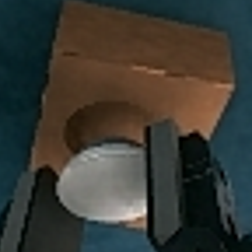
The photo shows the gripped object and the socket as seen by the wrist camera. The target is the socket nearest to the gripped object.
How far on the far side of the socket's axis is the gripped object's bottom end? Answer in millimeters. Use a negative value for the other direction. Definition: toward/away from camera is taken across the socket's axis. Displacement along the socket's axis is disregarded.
-8.2
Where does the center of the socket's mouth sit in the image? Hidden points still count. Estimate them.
(114, 137)
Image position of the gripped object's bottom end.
(112, 160)
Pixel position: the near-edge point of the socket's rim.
(117, 101)
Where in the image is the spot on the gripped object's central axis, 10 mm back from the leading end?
(115, 193)
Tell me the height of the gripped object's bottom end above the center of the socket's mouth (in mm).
15.0
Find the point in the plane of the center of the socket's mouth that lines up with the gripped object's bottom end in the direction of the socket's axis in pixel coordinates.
(116, 118)
